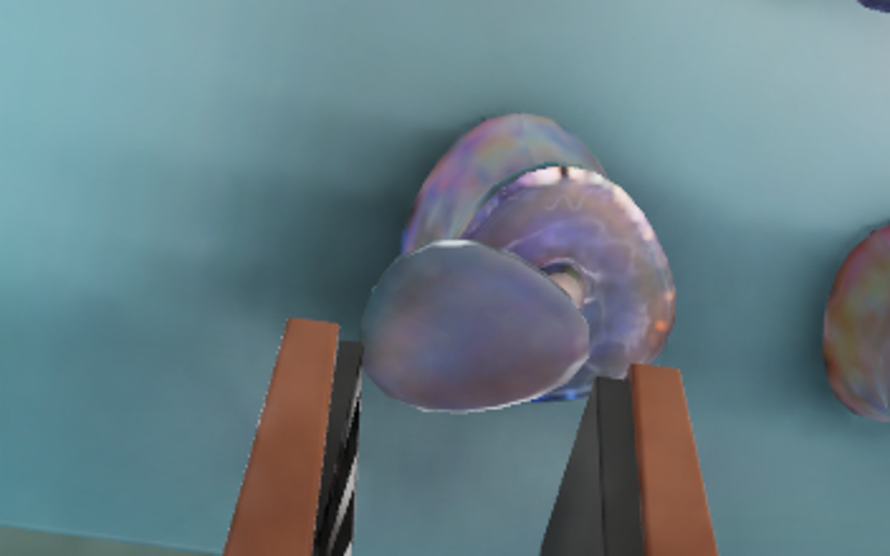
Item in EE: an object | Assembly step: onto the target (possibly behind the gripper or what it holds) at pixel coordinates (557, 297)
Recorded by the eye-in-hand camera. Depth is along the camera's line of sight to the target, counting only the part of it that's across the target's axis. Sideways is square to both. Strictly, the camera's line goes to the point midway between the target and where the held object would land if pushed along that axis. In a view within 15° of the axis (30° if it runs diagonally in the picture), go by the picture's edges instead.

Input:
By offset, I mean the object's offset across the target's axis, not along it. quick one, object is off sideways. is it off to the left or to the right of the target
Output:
to the left
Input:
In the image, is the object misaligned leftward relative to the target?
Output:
Yes
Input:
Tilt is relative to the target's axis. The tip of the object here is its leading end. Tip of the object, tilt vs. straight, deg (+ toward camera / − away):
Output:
16°
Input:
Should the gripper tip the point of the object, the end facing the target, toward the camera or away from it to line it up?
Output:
Away from it
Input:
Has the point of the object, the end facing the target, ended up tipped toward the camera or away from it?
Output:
Toward the camera
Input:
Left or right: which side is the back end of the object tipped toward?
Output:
Left
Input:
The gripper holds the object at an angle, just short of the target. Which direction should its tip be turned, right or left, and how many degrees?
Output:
Left, 19 degrees
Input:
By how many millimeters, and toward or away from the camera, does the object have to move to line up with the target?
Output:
4.1 mm away from the camera.
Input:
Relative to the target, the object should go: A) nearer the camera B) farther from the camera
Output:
B
